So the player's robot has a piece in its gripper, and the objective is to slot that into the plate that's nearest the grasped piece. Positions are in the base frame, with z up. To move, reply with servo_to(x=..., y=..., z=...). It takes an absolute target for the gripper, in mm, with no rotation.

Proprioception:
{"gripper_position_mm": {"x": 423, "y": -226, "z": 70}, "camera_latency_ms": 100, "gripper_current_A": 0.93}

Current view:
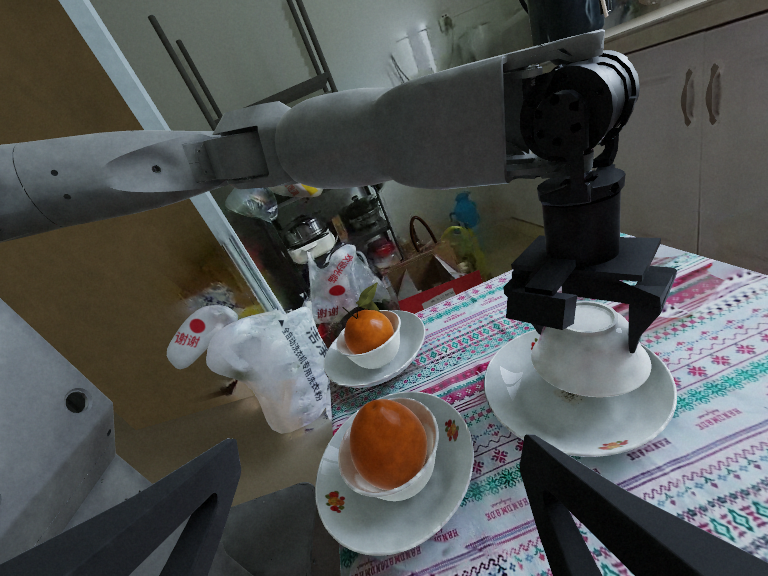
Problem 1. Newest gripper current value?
0.93 A
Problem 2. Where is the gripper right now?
{"x": 423, "y": -226, "z": 70}
